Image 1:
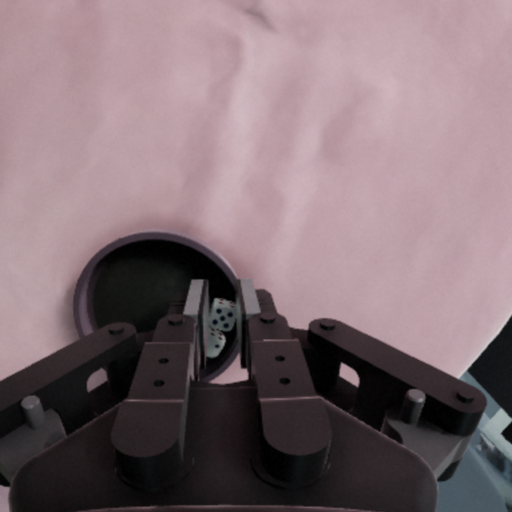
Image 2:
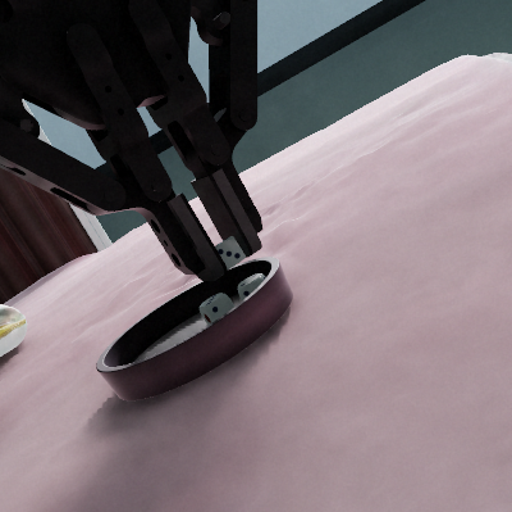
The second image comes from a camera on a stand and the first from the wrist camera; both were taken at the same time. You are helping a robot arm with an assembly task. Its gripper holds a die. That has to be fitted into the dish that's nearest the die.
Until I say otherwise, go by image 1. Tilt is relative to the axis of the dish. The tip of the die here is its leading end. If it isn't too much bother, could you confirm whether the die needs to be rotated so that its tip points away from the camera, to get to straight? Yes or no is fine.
No
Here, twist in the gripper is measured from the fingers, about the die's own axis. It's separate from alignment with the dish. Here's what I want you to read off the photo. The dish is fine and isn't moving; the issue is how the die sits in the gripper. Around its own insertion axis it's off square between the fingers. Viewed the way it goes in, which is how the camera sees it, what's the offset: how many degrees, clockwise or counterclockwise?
19.9 degrees clockwise
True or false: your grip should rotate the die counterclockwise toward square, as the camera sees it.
True
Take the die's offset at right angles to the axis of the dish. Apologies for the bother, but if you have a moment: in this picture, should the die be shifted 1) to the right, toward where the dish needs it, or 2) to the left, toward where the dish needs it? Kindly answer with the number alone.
2
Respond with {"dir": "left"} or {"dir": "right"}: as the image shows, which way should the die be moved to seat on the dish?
{"dir": "left"}
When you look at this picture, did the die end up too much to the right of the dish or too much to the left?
right
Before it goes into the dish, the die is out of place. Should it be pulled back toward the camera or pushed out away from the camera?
Pushed out
